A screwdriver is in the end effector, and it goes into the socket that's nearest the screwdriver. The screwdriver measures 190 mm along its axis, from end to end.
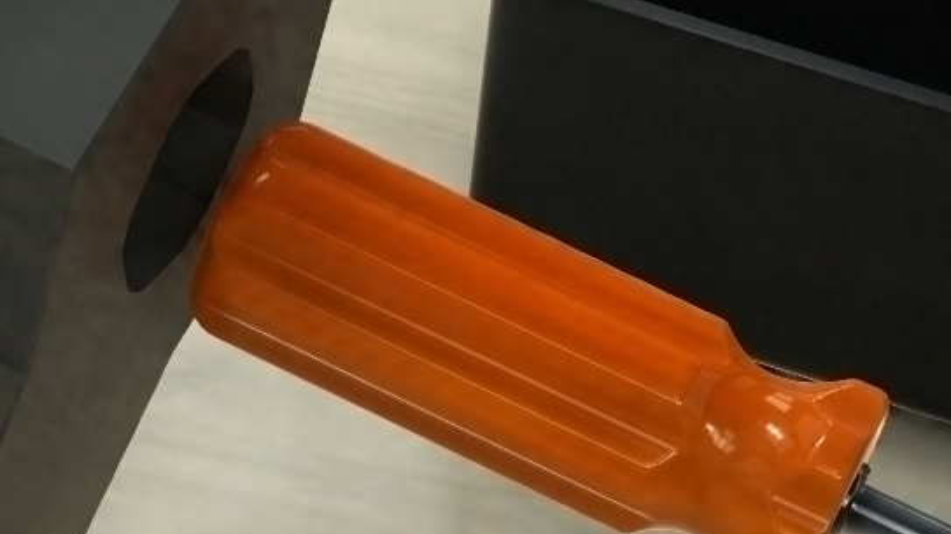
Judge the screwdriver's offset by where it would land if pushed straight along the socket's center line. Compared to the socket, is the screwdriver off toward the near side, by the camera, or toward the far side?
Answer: Toward the far side, 10.1 mm.
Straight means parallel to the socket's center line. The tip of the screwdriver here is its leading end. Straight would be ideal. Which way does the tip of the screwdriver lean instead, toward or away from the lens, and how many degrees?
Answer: Toward the lens, 6°
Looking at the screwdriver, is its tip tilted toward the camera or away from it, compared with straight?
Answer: toward
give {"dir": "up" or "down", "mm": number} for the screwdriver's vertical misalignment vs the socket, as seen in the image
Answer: {"dir": "down", "mm": 2.6}
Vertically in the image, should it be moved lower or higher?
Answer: Higher
